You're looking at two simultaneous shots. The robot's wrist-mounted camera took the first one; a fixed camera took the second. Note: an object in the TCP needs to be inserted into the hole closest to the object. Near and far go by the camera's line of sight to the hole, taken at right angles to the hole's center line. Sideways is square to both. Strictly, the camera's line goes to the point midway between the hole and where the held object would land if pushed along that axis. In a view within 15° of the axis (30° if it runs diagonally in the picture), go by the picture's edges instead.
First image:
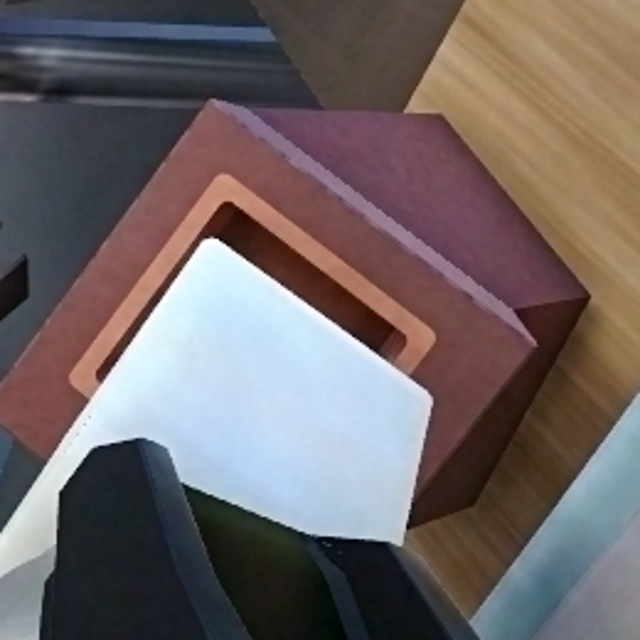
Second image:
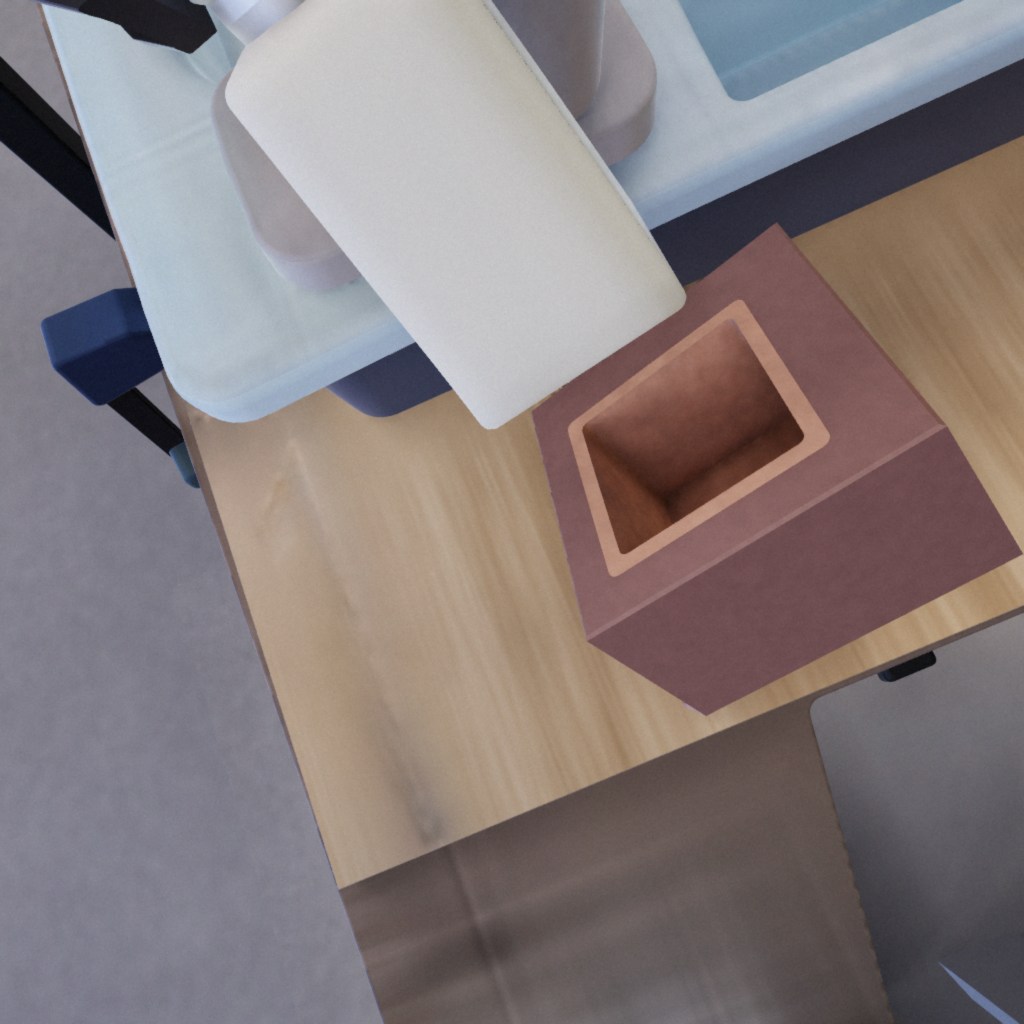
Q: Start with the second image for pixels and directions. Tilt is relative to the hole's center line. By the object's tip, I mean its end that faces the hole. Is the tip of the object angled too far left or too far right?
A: Too far left
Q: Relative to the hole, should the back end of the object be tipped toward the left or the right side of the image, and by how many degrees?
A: Toward the left side, 7 degrees
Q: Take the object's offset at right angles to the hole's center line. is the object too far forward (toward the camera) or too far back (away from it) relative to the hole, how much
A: too far back, 4 mm
